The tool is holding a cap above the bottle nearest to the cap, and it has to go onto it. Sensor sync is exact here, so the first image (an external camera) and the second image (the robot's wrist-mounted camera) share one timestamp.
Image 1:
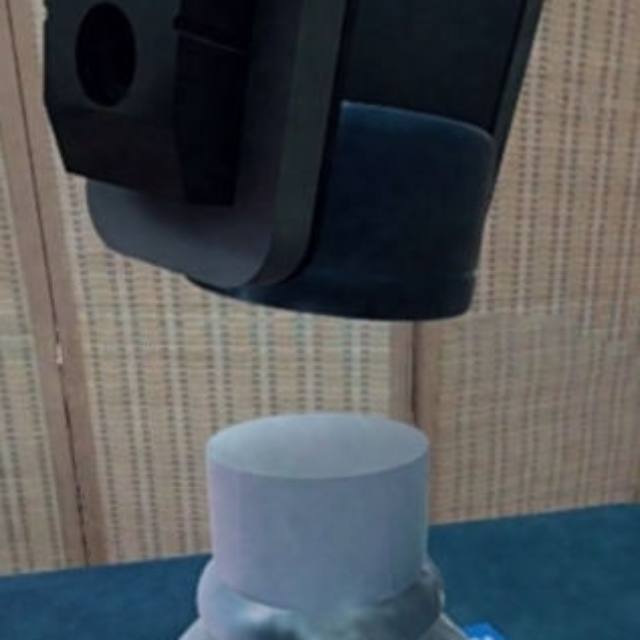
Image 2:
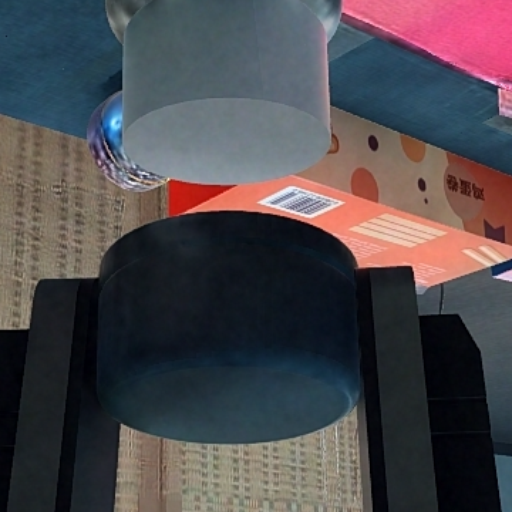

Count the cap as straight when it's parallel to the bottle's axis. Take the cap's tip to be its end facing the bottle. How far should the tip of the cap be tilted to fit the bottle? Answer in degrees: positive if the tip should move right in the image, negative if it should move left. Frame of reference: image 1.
+7.2°
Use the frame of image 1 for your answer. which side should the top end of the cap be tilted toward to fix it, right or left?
left
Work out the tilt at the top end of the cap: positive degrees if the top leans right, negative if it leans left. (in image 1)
+7.2°
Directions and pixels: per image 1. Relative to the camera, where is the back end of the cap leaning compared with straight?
Toward the camera
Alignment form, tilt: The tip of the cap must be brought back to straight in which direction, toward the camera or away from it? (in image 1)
The tip must be brought back 4.6° toward the camera.
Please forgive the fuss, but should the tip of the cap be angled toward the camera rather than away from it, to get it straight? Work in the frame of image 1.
Yes
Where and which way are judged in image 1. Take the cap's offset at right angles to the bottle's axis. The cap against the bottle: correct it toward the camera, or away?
away
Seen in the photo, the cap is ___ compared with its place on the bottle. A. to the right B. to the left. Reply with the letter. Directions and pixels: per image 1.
A
